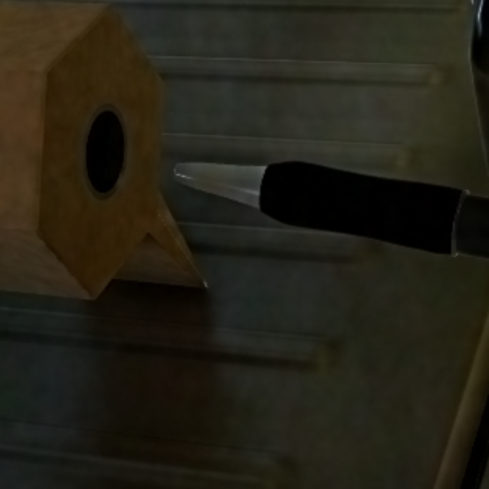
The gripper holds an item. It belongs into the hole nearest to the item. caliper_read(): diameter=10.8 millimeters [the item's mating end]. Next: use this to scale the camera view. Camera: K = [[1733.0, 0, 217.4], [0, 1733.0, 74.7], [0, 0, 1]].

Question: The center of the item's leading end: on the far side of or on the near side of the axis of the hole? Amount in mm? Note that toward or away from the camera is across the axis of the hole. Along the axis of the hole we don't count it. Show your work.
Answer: Leading end at [176, 171], hole at [105, 151]
Gap along the axis ≈ 15.2 mm
Pushed straight in, it lands at [95, 165]
Its miss has a component of 9.1 px to the near side
Scale that way ≈ 2.73 px/mm
Offset = 9.1 / 2.73 = 3.3 mm
So: near side, 3.3 mm
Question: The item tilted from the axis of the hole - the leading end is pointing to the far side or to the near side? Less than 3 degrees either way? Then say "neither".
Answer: near side
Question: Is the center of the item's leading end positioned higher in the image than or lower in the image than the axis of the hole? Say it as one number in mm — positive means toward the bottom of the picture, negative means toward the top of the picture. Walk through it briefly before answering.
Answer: Leading end at [176, 171], hole at [105, 151]
Gap along the axis ≈ 15.2 mm
Pushed straight in, it lands at [95, 165]
Its miss has a component of 14.8 px toward the bottom of the picture
Scale that way ≈ 5.84 px/mm
Offset = 14.8 / 5.84 = 2.5 mm
So: 2.5
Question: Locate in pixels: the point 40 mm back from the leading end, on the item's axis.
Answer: [409, 214]
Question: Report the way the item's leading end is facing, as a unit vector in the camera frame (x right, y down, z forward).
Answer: [-0.94, -0.15, 0.30]
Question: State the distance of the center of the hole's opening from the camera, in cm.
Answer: 29.9 cm
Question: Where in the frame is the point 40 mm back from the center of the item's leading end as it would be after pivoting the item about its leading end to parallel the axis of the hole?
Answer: [405, 187]
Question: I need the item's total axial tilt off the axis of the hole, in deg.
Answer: 9 degrees
